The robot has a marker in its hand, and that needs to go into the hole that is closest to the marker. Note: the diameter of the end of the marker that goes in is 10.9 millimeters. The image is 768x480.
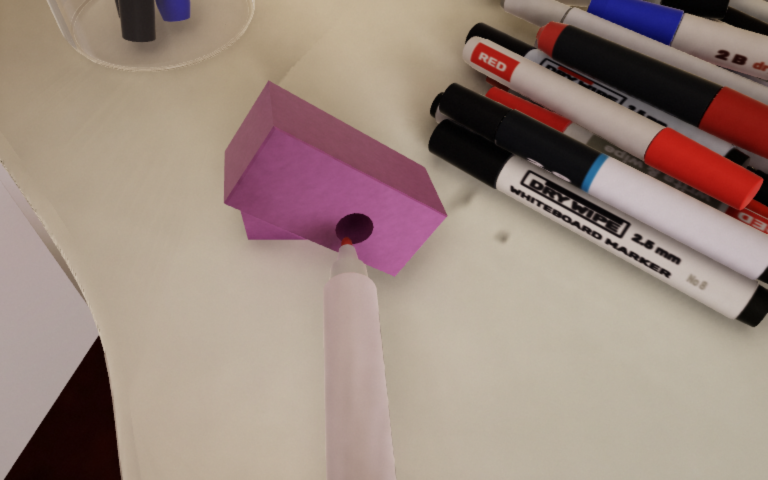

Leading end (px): x=346, y=237
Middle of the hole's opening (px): x=354, y=228
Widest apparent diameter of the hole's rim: 39 px
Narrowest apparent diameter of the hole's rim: 30 px
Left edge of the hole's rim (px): x=335, y=233
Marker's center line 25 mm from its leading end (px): x=349, y=295
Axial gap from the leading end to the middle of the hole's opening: 4 mm
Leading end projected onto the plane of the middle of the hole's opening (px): x=344, y=230
